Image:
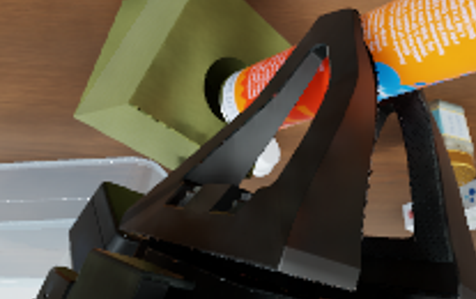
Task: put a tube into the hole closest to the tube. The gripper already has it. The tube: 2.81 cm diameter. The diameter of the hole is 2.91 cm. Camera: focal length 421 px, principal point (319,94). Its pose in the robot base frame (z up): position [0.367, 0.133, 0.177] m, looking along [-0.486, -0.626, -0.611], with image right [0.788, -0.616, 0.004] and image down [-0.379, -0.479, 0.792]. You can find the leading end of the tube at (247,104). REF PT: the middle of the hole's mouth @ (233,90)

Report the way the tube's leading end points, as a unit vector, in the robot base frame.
[-0.98, -0.06, -0.19]
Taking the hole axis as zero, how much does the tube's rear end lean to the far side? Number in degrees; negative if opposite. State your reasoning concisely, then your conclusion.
If it were straight, the tube would be seen about 40° from end-on
It's seen about 42° from end-on
Its rear end leans 42 - 40 = 2° to the far side, so its leading end points to the near side
Final answer: 2
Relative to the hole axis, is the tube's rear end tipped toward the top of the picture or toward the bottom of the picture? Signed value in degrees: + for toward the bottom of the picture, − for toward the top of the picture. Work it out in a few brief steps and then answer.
Leading end at (247,104)
50 mm back along its center line: (339,69)
If it were straight, that would be at (341,88)
The difference has a component of 18.4 px toward the top of the picture
At about 2.92 px/mm, that's 18.4 / 2.92 = 6.3 mm
Its rear end leans asin(6.3 / 50) = 7° that way, so its leading end points toward the bottom of the picture
Final answer: -7
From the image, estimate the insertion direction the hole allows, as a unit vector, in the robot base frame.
[-0.95, 0.00, -0.30]
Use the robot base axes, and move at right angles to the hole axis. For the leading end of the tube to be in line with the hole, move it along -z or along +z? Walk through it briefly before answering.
Move toward the bottom of the picture ≈ -6.9 mm, along [-0.24, -0.60, 0.76]
Move to the far side ≈ -0.4 mm, along [0.18, -0.80, -0.58]
z: -6.9 × 0.76 + -0.4 × -0.58 = -5.0 mm
Final answer: -z
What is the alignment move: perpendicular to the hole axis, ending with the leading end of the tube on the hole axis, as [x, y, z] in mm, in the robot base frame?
[1.6, 4.4, -5.0]
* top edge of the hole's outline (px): (226,56)
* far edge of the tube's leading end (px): (270,99)
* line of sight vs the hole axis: 38°
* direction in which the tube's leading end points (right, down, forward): [-0.74, 0.25, 0.62]
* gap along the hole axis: 7.1 mm
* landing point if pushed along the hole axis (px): (236,105)
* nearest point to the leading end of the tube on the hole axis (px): (243,88)
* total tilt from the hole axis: 7°
